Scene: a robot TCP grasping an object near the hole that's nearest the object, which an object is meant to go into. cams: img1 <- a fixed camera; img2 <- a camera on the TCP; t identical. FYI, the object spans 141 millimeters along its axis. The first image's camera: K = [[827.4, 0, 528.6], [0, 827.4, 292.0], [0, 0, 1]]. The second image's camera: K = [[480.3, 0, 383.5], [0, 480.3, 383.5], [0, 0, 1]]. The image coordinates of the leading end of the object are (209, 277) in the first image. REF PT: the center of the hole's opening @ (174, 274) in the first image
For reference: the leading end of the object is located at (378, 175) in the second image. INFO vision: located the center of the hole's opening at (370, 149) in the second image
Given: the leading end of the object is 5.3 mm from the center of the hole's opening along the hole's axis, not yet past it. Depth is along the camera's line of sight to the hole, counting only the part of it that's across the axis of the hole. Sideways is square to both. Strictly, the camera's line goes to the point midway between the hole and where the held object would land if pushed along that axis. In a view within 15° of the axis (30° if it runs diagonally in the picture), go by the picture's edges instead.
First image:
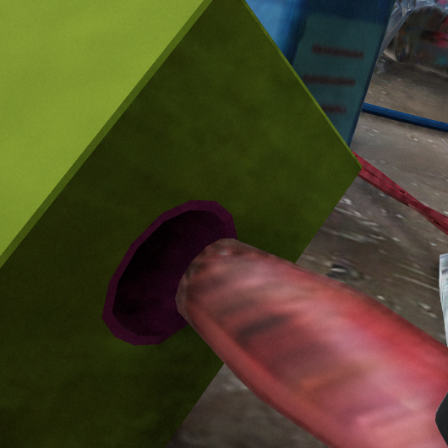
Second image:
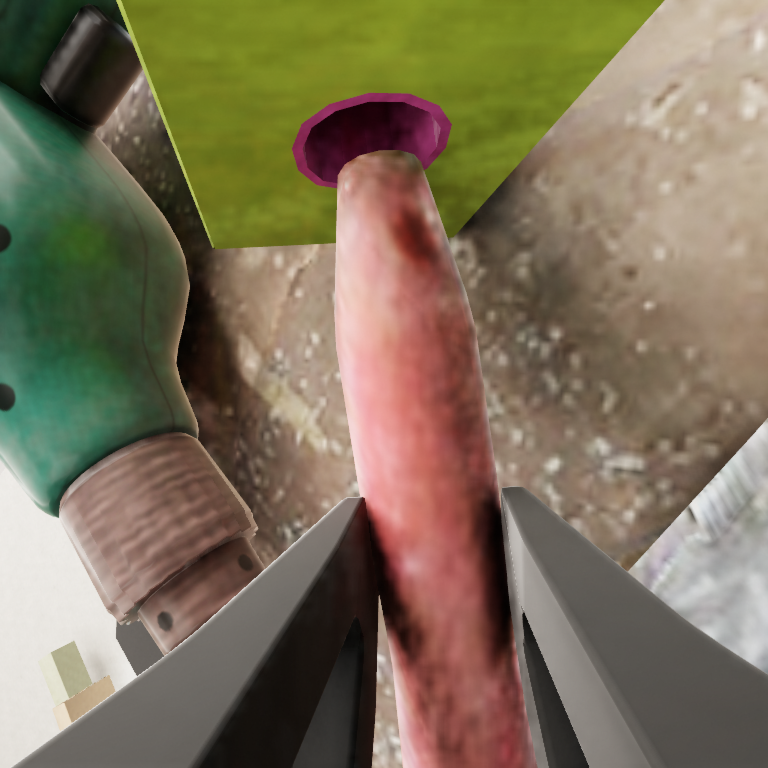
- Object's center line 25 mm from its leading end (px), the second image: (402, 343)
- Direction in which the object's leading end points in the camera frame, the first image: [-0.83, -0.49, 0.26]
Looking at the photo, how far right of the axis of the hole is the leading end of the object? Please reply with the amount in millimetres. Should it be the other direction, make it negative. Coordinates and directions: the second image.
0.6
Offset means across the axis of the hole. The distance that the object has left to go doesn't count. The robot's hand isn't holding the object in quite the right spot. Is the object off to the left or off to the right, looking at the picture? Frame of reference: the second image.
It's off to the right.
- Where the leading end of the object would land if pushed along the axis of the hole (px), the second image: (374, 140)
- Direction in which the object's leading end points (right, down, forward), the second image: [-0.14, -0.99, 0.04]
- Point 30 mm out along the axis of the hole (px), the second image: (396, 343)
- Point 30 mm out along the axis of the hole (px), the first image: (326, 370)
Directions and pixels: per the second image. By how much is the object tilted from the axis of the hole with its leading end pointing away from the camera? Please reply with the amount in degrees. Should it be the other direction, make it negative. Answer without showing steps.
-1.5
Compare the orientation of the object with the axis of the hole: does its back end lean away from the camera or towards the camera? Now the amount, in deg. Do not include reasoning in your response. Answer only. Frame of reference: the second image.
1.5 degrees away
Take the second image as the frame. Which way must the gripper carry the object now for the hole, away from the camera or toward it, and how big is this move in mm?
Away from the camera, 2.4 mm.
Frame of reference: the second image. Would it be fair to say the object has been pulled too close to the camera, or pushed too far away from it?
pulled
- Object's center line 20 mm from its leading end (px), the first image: (309, 343)
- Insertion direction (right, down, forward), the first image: [-0.84, -0.47, 0.27]
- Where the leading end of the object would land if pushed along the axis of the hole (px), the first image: (184, 261)
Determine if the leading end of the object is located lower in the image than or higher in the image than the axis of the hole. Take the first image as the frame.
Higher
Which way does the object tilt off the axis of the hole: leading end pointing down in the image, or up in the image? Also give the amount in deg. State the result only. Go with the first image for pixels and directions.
1.3 degrees up
